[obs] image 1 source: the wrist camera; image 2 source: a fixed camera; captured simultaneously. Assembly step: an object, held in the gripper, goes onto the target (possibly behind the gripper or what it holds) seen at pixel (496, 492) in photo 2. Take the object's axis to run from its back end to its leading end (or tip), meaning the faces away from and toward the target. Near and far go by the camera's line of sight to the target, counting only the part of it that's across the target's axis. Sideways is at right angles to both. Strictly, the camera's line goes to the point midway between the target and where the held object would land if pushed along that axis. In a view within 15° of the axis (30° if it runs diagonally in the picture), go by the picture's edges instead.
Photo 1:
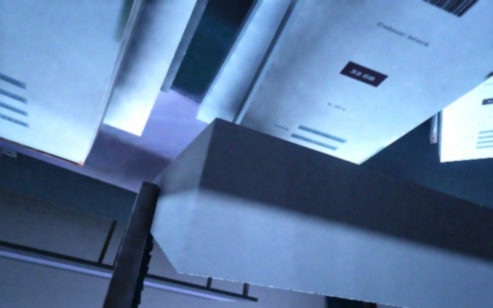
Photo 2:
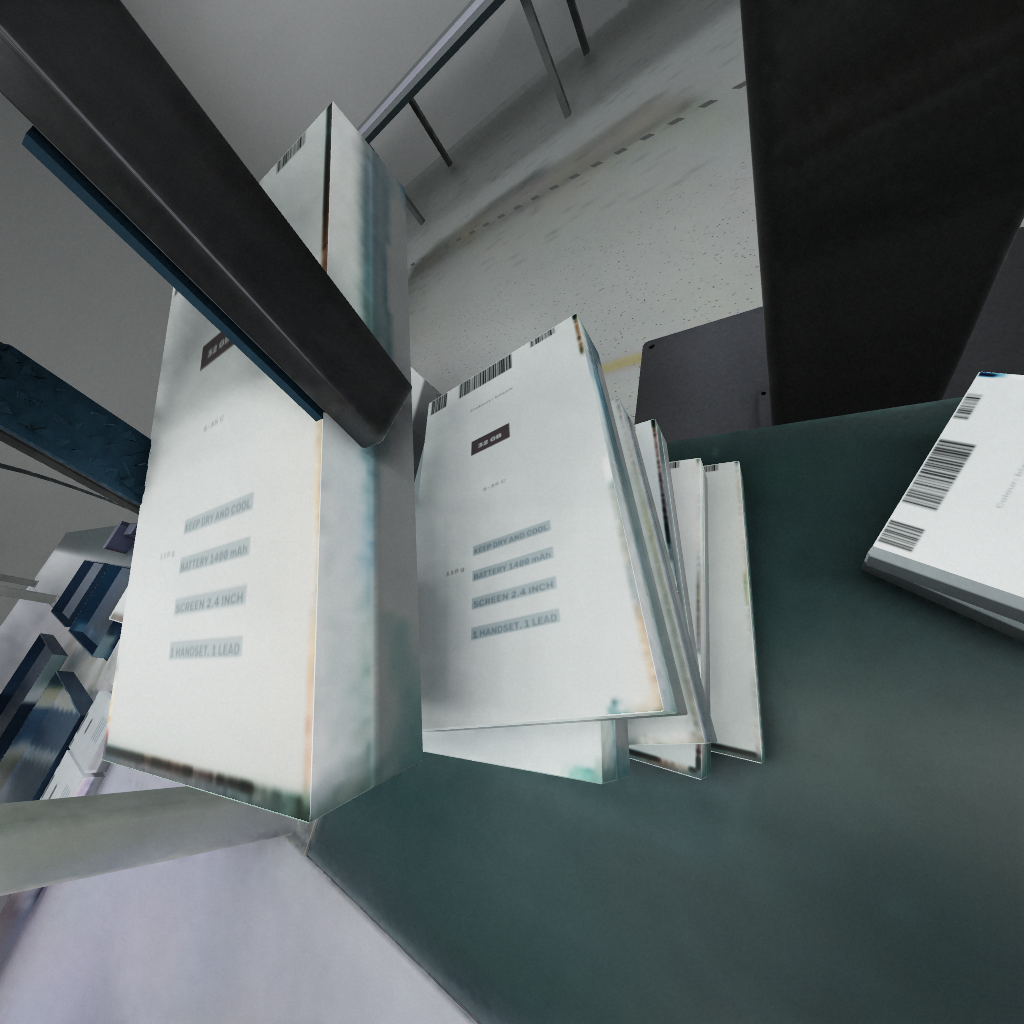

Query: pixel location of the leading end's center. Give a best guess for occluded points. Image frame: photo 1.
(263, 193)

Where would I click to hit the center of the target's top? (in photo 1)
(335, 112)

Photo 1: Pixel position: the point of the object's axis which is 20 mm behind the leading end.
(254, 239)

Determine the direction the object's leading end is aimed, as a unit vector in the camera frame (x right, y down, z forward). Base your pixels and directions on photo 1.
[0.21, -0.95, 0.24]

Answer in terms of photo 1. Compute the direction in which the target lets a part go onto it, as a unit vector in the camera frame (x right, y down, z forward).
[0.14, -0.85, 0.50]

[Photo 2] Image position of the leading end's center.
(306, 463)

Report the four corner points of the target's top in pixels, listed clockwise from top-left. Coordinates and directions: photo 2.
(427, 402), (577, 311), (666, 713), (389, 733)

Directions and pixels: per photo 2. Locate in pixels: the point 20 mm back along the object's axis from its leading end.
(233, 442)

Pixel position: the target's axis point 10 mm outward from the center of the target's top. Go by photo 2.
(480, 479)

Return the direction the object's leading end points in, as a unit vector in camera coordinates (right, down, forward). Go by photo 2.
[0.50, 0.16, 0.85]

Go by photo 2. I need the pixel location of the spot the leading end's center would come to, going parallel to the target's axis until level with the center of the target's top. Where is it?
(431, 531)

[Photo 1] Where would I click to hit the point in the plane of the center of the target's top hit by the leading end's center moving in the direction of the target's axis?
(274, 100)

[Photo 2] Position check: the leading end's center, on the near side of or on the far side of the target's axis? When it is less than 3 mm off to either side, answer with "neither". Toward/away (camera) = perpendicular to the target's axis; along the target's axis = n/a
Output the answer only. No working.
Far side

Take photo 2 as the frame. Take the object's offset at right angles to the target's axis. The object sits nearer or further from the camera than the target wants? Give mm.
Further, 19.9 mm.

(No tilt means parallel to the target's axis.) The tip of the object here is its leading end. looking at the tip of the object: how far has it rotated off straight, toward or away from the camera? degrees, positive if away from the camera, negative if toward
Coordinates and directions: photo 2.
+12°

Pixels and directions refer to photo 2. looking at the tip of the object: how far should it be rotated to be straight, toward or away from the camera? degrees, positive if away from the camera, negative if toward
-12°

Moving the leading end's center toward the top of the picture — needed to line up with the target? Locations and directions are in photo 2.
Yes

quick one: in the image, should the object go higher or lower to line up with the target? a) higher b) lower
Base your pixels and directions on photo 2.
a

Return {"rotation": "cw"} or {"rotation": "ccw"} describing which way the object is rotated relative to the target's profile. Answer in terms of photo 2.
{"rotation": "cw"}

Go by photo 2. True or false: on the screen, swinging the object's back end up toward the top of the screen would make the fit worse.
False

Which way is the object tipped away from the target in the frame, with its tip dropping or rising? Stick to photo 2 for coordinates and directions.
rising

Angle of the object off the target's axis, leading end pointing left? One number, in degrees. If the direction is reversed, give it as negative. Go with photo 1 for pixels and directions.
-6

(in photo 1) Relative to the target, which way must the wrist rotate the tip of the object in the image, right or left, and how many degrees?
Left, 6 degrees
